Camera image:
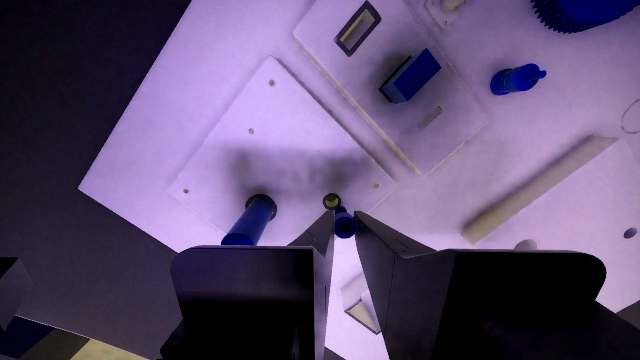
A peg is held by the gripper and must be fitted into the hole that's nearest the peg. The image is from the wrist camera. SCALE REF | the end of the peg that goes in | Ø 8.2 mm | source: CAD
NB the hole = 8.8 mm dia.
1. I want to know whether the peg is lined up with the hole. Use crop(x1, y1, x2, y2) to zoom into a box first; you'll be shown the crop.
crop(300, 170, 400, 270)
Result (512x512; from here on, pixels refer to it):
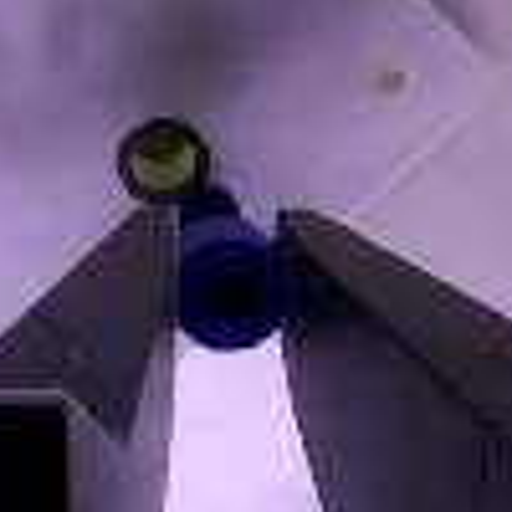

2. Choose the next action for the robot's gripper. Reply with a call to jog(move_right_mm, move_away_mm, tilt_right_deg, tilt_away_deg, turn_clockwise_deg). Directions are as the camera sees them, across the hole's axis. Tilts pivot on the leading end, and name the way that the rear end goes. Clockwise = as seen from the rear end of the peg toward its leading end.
jog(-4.4, -7.7, 0, 9, 0)
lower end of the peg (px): [207, 211]
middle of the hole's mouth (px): [163, 163]
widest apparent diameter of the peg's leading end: 61 px
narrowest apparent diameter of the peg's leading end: 58 px
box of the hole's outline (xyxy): [130, 132, 196, 192]
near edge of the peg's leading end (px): [201, 182]
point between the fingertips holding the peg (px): [211, 252]
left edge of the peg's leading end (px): [177, 217]
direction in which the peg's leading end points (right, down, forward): [0.02, -0.15, 0.99]
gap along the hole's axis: 1.4 mm
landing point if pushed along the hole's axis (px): [206, 206]
